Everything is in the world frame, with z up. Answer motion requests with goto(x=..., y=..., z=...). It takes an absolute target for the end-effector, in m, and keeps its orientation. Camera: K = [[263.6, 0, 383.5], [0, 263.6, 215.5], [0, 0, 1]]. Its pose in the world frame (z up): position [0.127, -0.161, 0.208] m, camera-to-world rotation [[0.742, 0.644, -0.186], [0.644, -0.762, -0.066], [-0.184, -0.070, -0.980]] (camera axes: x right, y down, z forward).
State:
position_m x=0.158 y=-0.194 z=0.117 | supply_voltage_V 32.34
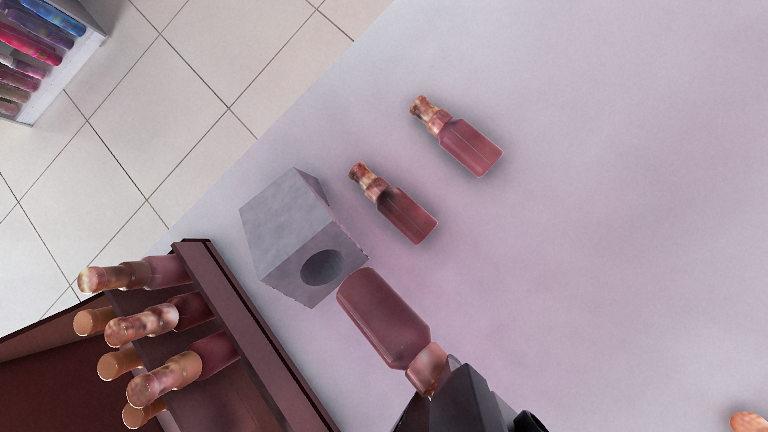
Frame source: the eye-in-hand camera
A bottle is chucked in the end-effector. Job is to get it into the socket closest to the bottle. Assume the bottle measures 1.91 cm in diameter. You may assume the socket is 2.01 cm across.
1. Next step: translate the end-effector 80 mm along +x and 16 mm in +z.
goto(x=0.238, y=-0.194, z=0.133)
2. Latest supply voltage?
32.34 V
